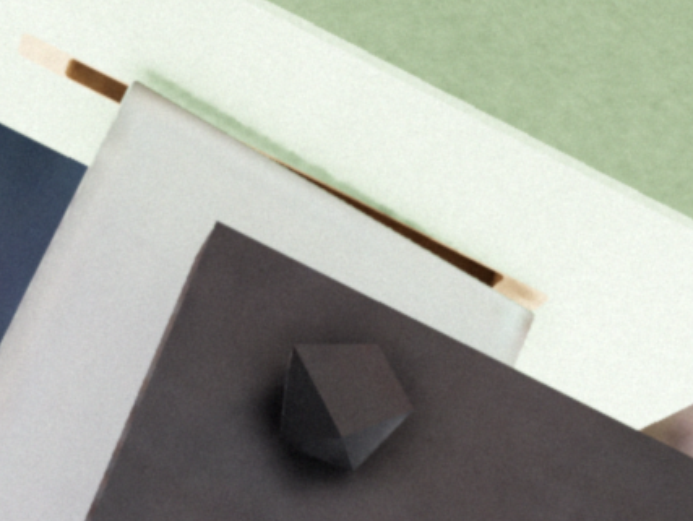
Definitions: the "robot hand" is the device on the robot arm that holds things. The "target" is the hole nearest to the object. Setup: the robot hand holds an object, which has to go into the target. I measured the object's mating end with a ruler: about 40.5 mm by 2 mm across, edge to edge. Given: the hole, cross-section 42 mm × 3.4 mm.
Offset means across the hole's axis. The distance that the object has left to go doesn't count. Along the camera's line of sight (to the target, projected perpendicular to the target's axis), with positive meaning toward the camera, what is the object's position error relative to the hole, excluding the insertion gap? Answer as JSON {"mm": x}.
{"mm": 2.4}

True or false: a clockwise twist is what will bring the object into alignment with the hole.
False

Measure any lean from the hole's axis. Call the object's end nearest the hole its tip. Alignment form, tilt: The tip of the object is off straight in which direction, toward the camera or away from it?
The tip is off straight by 8.7° toward the camera.

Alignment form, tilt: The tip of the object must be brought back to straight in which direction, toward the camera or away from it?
The tip must be brought back 8.7° away from the camera.

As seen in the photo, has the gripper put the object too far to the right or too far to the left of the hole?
It has put it too far to the right.

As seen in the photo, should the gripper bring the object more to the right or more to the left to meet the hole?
It should bring it more to the left.

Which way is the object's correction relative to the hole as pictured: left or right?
Left
